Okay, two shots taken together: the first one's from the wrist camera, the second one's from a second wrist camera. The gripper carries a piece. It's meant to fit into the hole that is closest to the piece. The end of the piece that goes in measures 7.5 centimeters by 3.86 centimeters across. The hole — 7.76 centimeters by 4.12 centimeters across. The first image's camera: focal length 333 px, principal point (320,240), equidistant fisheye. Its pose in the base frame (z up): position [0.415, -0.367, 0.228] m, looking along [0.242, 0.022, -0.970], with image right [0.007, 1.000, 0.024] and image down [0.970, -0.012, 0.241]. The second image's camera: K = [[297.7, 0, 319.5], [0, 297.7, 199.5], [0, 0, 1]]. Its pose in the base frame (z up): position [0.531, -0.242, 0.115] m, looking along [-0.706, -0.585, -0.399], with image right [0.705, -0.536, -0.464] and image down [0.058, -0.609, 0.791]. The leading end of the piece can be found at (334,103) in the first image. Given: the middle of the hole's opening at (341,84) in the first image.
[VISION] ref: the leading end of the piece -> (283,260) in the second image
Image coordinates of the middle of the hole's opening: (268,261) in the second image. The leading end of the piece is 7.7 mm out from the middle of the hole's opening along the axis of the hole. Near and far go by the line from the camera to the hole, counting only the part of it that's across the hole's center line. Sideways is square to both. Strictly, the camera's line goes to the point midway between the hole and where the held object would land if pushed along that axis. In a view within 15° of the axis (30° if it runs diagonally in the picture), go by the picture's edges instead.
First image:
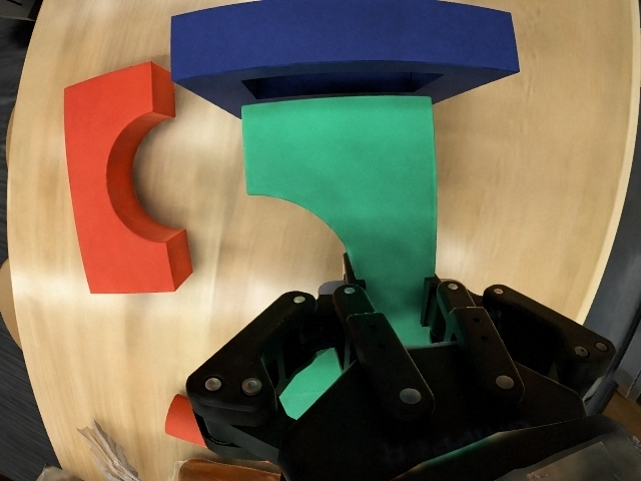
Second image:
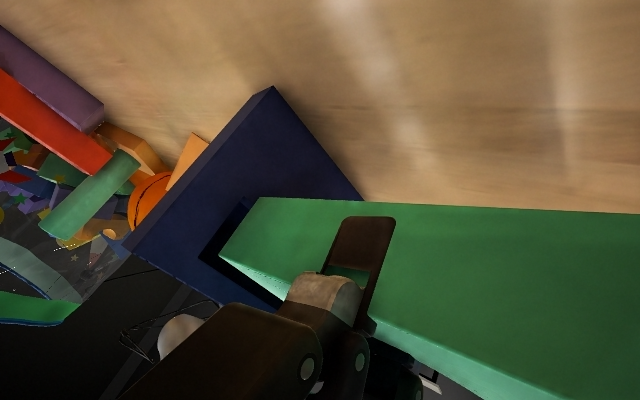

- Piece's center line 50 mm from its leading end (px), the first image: (341,215)
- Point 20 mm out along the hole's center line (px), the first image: (344,129)
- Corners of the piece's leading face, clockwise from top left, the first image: (240,103), (431,94), (404,108), (255,115)
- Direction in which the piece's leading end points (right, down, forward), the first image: [-0.07, -0.97, -0.24]
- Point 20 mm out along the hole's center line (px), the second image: (288,267)
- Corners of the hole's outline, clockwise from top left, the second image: (243,195), (321,264), (291,319), (196,257)
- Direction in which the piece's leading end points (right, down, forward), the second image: [-0.67, -0.02, 0.74]
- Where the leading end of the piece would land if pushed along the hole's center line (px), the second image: (275,258)
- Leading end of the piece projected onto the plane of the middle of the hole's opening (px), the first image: (333,86)
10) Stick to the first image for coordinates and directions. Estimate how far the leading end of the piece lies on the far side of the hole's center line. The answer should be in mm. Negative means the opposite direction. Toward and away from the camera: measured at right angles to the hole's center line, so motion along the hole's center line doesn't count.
+4.0
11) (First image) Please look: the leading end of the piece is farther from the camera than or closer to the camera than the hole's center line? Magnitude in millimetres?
Farther, 4.0 mm
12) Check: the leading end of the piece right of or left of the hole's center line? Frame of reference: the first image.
Left
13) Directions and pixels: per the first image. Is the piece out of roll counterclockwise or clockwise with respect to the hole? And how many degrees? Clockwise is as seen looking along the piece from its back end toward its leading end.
0 degrees
